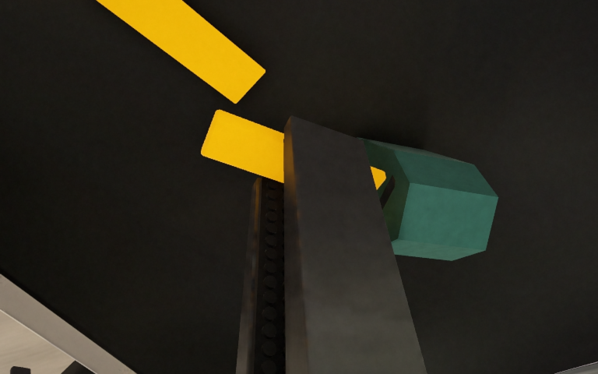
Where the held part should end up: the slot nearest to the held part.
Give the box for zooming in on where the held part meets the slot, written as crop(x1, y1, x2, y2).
crop(180, 80, 430, 330)
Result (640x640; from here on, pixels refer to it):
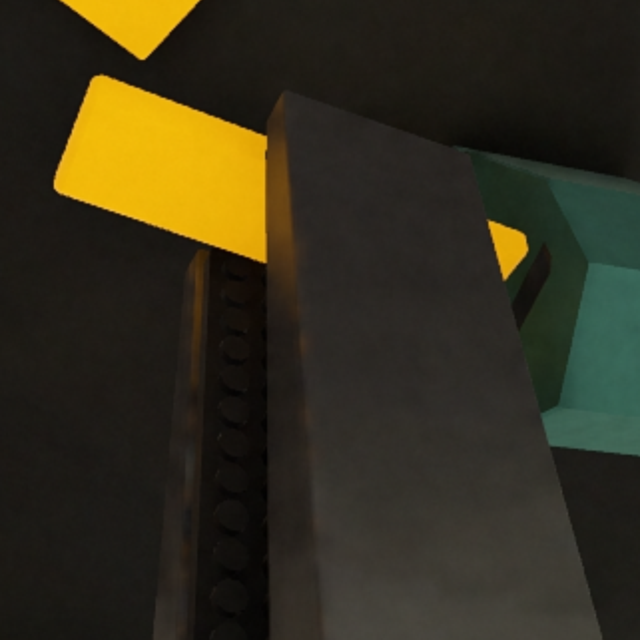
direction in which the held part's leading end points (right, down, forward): [0.91, 0.31, 0.28]
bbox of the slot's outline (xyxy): [489, 247, 548, 363]
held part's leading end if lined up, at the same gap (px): [492, 306]

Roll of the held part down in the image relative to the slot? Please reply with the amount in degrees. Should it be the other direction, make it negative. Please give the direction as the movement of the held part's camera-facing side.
7

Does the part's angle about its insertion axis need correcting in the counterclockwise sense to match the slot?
Yes.
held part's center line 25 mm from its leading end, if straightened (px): [290, 255]
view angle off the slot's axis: 63 deg

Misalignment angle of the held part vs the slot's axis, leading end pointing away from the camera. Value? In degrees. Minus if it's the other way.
1

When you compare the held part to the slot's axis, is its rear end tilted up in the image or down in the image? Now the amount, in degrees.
10 deg up

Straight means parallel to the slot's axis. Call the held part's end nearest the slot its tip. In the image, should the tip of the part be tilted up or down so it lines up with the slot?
up
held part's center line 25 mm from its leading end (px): [300, 217]
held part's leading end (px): [496, 287]
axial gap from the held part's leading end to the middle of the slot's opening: 3 mm
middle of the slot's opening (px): [519, 310]
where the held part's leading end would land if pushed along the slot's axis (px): [522, 291]
